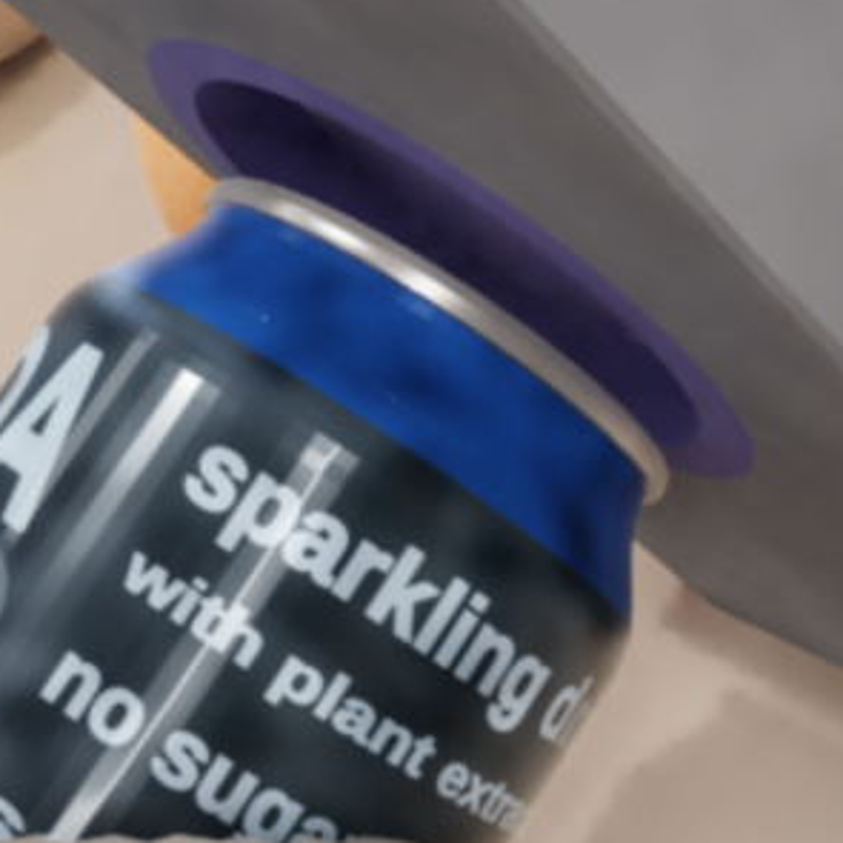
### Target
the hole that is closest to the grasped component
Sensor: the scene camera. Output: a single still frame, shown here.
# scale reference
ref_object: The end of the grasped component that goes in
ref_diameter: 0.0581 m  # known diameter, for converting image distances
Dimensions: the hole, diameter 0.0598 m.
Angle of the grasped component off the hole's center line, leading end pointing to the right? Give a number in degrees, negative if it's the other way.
-1.2
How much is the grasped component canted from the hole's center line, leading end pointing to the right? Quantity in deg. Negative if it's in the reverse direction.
-1.2
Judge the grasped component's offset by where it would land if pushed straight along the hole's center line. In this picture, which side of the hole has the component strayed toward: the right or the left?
It has strayed toward the right.
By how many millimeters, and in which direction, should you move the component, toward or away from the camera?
3.9 mm toward the camera
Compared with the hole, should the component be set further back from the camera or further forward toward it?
Further forward
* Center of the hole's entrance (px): (440, 273)
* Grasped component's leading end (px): (439, 334)
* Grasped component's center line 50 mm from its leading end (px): (160, 755)
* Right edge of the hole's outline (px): (688, 445)
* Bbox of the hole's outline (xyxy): [193, 81, 699, 446]
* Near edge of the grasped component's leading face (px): (475, 288)
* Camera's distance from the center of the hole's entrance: 16.4 cm
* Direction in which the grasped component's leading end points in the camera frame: [0.55, -0.83, 0.13]
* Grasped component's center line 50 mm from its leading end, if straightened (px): (151, 749)
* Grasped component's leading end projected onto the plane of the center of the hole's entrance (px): (464, 299)
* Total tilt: 1.2°
